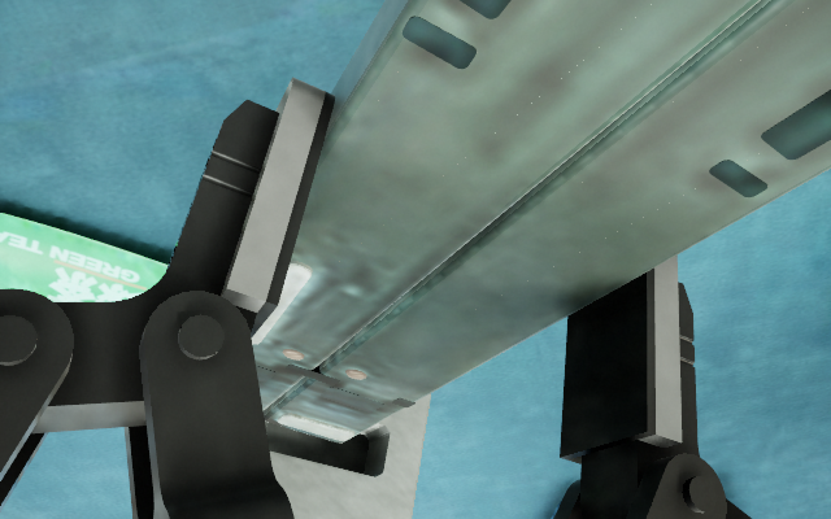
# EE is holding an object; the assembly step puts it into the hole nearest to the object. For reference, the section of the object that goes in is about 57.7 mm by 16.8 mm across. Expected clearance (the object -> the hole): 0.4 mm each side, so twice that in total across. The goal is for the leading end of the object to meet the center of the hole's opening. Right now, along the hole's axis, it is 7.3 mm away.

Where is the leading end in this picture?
[263, 398]

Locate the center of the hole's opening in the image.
[305, 431]

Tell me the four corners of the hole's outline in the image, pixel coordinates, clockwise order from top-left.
[225, 381], [391, 427], [382, 478], [209, 436]

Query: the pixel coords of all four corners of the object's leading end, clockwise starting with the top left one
[182, 349], [349, 401], [340, 445], [167, 395]

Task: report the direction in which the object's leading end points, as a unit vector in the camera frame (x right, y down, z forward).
[-0.44, 0.39, 0.81]

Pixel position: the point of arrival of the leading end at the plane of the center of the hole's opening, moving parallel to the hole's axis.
[258, 403]

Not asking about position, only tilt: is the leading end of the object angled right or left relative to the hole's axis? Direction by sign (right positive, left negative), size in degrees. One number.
-3

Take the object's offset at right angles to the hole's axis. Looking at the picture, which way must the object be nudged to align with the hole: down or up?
Down

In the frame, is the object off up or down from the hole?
up

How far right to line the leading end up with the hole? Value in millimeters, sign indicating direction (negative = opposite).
16.2

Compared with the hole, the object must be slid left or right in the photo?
Right

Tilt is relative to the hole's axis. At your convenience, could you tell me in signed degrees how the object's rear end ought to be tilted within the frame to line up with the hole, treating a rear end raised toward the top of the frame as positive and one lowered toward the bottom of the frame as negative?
-3°

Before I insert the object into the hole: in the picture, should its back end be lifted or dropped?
Dropped

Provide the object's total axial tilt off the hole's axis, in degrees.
4 degrees
